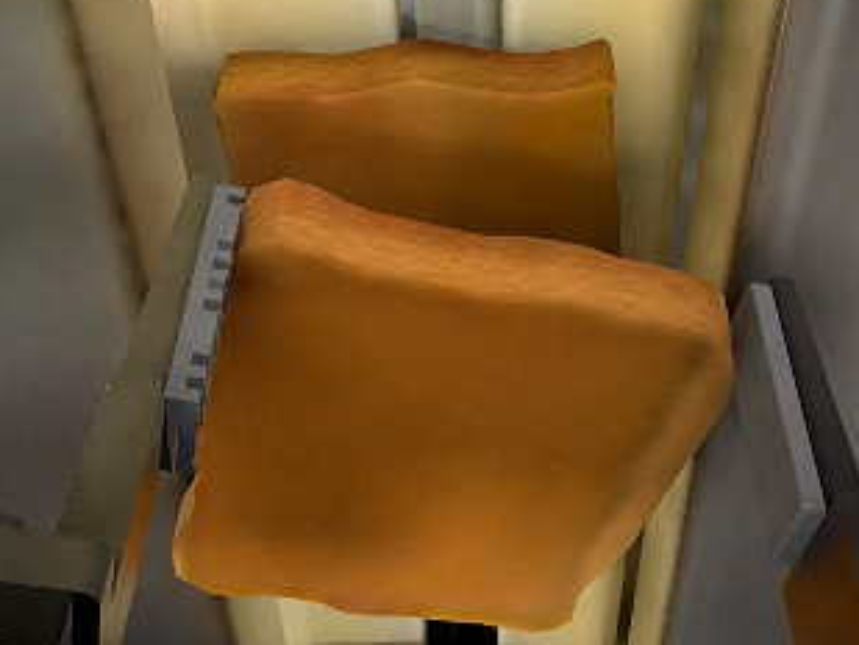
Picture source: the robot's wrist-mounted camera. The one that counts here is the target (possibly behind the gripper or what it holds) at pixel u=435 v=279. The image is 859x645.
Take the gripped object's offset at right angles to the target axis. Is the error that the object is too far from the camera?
Yes
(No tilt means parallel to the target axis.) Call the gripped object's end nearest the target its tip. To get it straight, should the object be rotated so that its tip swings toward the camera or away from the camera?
Away from the camera
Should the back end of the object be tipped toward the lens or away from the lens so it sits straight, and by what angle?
Toward the lens, 3°
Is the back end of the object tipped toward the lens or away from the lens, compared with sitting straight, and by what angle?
Away from the lens, 3°
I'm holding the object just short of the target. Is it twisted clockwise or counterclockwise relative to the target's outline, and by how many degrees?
Clockwise, 18 degrees.
